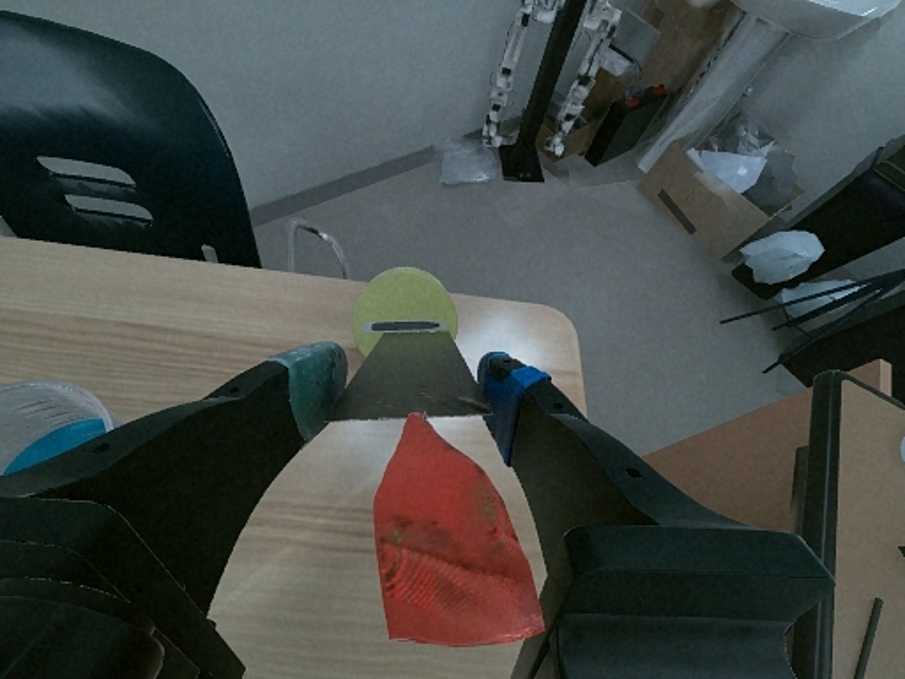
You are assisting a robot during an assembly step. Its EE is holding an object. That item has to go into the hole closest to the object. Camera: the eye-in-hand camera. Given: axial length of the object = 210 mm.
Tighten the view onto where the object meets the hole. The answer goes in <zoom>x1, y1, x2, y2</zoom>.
<zoom>290, 280, 560, 550</zoom>
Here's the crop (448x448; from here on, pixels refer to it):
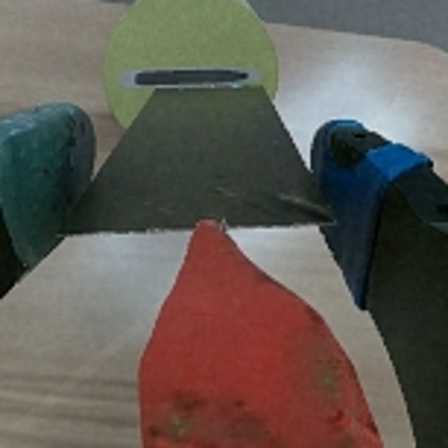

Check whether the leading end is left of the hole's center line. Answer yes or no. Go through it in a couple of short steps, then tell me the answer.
Leading end at (209, 87), hole at (191, 77)
Gap along the axis ≈ 19.6 mm
Pushed straight in, it lands at (209, 75)
Its miss has a component of 17.3 px right
Scale that way ≈ 2.29 px/mm
Offset = 17.3 / 2.29 = 7.6 mm
So: no

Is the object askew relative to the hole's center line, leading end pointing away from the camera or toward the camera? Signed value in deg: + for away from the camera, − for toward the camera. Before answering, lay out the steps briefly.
If it were straight, the object would be seen about 16° from end-on
It's seen about 8° from end-on
Its tail end leans 16 - 8 = 8° toward the camera, so its leading end points away from the camera
So: 8

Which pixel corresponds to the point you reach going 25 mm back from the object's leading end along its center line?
(210, 97)

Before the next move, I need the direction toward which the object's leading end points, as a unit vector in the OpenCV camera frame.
[-0.11, -0.16, 0.98]

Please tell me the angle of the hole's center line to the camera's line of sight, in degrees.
15°

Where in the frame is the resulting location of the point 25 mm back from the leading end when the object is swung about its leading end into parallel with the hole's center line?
(210, 106)
